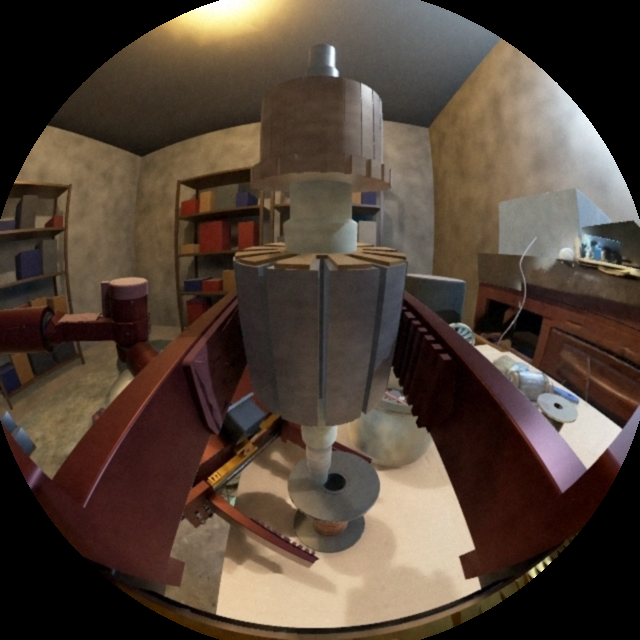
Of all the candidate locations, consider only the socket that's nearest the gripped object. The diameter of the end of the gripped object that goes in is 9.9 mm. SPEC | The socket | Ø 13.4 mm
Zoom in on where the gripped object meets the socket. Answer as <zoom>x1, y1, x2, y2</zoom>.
<zoom>280, 420, 380, 520</zoom>
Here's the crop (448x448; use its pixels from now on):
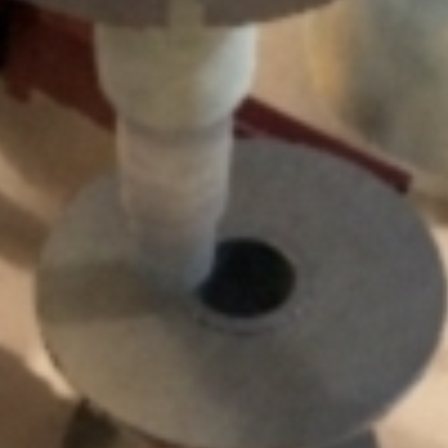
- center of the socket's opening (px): (243, 276)
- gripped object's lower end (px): (173, 262)
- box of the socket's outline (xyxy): [191, 238, 294, 317]
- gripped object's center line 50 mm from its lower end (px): (175, 36)
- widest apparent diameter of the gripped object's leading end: 78 px
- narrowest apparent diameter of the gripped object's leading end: 65 px
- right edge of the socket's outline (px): (295, 278)
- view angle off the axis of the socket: 35°
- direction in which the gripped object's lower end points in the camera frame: [-0.01, 0.91, 0.42]
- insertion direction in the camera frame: [-0.02, 0.96, 0.26]
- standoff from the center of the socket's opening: 6 mm
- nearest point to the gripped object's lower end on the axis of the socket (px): (245, 253)
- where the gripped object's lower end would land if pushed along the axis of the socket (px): (173, 285)

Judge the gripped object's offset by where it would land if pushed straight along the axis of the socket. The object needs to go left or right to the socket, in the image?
Right

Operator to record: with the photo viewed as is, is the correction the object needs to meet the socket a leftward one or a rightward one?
Rightward

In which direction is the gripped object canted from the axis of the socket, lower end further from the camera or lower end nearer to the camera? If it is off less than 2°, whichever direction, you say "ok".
further

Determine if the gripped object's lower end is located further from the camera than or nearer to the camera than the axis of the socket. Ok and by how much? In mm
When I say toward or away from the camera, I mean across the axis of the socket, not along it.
nearer, 2 mm

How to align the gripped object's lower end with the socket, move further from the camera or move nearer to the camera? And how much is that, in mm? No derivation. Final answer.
further, 2 mm
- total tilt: 10°
